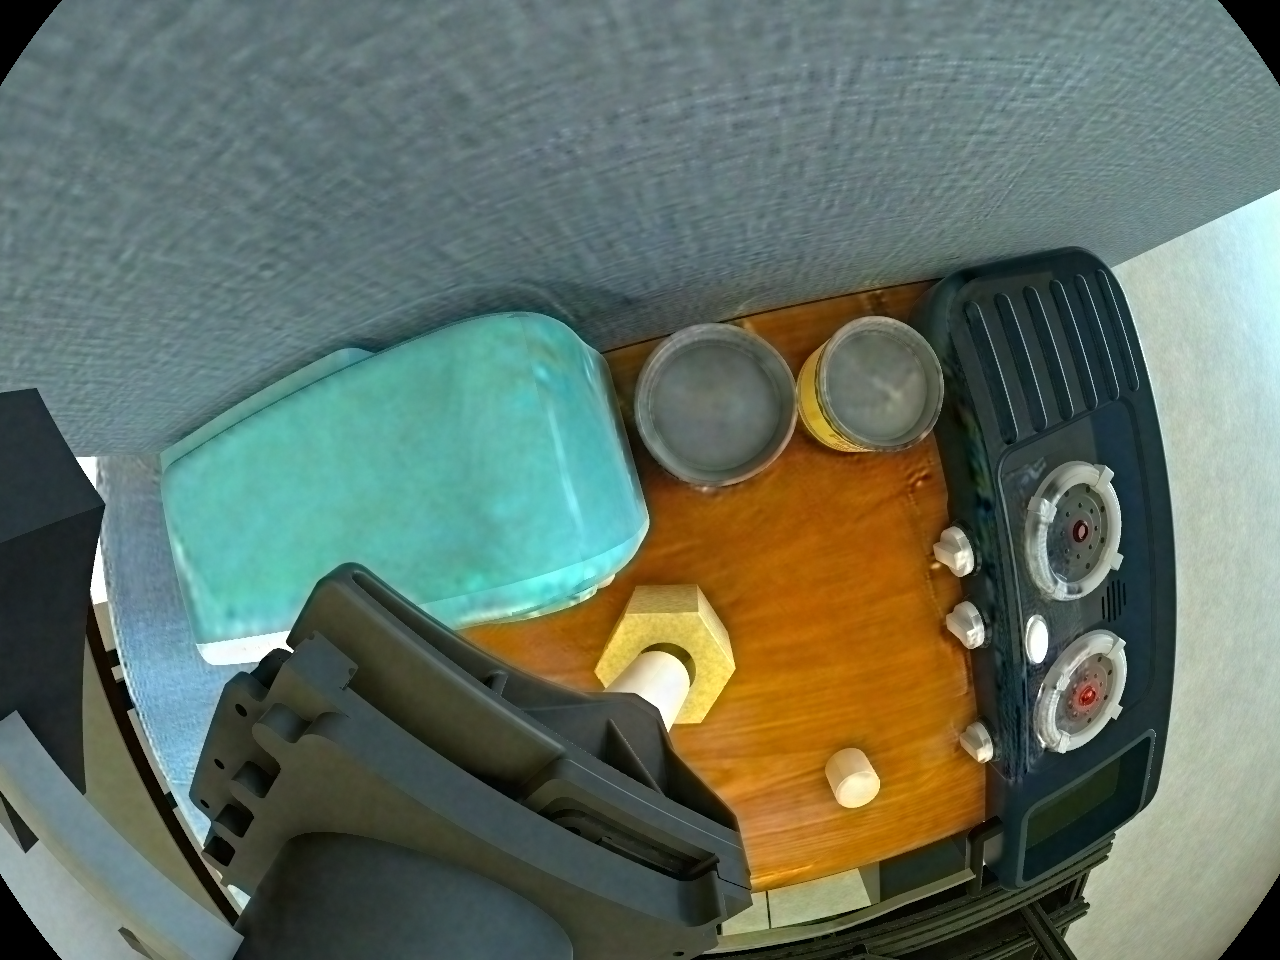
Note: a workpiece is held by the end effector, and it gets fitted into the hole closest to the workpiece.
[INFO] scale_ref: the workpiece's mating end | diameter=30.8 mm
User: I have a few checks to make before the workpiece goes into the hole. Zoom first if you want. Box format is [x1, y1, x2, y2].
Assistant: [620, 630, 740, 750]
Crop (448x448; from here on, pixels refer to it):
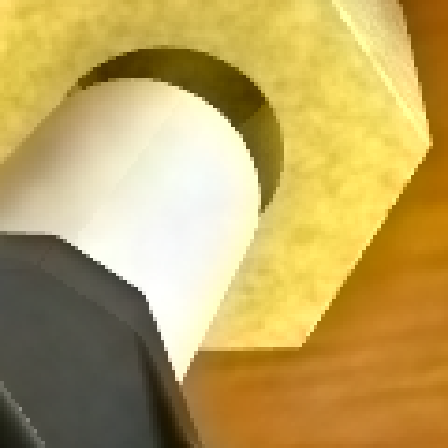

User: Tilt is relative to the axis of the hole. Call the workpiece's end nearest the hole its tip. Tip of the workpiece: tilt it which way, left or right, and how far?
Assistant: 11° to the left

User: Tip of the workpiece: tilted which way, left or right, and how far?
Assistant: 11° to the right

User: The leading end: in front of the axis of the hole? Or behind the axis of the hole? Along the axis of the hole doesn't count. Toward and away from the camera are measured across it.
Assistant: in front

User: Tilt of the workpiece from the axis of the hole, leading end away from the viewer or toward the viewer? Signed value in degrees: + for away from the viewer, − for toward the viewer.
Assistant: 4

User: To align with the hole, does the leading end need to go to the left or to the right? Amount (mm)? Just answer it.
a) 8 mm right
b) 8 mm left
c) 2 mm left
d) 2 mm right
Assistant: d
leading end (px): (141, 190)
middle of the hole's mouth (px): (164, 155)
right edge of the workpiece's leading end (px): (260, 212)
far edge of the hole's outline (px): (150, 258)
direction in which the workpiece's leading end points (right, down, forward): [0.27, 0.04, 0.96]
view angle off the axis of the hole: 24 degrees
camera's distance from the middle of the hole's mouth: 26.0 cm
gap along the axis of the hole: 14 mm
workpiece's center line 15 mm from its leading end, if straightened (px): (134, 242)
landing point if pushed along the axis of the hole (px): (147, 146)
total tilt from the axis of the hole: 11 degrees
